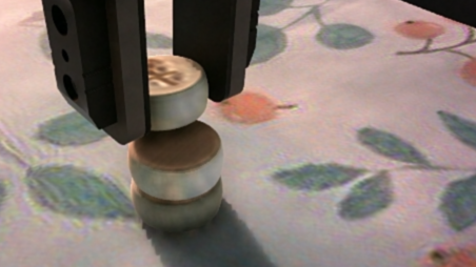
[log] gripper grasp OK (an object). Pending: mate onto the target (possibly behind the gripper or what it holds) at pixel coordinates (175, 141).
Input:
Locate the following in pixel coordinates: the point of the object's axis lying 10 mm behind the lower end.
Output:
[158, 74]
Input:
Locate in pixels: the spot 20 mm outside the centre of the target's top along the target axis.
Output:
[172, 72]
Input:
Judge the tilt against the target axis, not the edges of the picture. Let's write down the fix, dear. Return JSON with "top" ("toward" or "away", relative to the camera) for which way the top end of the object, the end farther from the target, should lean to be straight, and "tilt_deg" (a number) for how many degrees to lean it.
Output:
{"top": "toward", "tilt_deg": 3.8}
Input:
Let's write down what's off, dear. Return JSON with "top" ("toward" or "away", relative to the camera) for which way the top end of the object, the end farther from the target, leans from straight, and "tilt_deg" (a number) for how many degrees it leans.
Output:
{"top": "away", "tilt_deg": 3.8}
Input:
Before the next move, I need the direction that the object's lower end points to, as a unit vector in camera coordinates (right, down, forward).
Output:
[0.05, 0.79, 0.62]
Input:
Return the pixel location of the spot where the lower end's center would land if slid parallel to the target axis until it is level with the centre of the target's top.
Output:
[162, 118]
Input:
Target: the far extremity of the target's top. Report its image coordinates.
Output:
[173, 114]
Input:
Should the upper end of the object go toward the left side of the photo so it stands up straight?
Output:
No
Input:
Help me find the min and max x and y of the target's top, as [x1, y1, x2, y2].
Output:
[128, 115, 221, 171]
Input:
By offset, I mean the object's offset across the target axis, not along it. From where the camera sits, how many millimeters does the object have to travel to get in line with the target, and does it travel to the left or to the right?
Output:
3.0 mm, to the right
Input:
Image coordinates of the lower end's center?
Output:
[161, 108]
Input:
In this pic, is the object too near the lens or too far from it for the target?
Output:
Too far
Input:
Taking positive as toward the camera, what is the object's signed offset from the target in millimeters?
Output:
-10.5 mm
